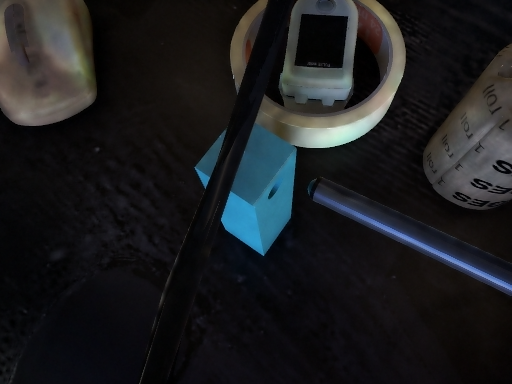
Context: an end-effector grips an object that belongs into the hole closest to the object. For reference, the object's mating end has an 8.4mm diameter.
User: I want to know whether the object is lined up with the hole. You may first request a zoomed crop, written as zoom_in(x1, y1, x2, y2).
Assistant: zoom_in(240, 100, 380, 240)
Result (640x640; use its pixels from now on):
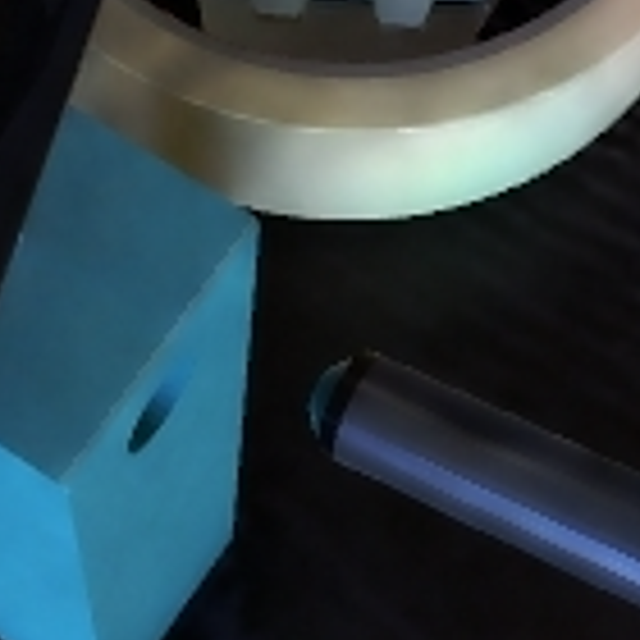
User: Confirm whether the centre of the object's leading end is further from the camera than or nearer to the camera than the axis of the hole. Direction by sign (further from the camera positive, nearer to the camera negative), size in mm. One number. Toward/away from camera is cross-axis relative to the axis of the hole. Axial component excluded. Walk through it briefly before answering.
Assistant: Leading end at (316, 387), hole at (161, 404)
Gap along the axis ≈ 9.9 mm
Pushed straight in, it lands at (205, 318)
Its miss has a component of 8.7 px nearer to the camera
Scale that way ≈ 2.7 px/mm
Offset = 8.7 / 2.7 = 3.2 mm
Final answer: -3.2
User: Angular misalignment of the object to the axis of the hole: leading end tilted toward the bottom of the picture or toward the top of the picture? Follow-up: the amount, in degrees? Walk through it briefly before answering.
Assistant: Leading end at (316, 387)
10 mm back along its center line: (438, 444)
If it were straight, that would be at (432, 460)
The difference has a component of 15.9 px toward the top of the picture
At about 13.82 px/mm, that's 15.9 / 13.82 = 1.2 mm
Its back end leans asin(1.2 / 10) = 7° that way, so its leading end points toward the bottom of the picture
Final answer: Down, 7 degrees
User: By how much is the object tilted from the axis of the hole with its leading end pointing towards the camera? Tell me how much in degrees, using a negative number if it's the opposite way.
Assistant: -7
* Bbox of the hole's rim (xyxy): [127, 354, 194, 454]
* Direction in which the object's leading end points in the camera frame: [-0.84, -0.42, 0.35]
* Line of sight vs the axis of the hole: 78 degrees
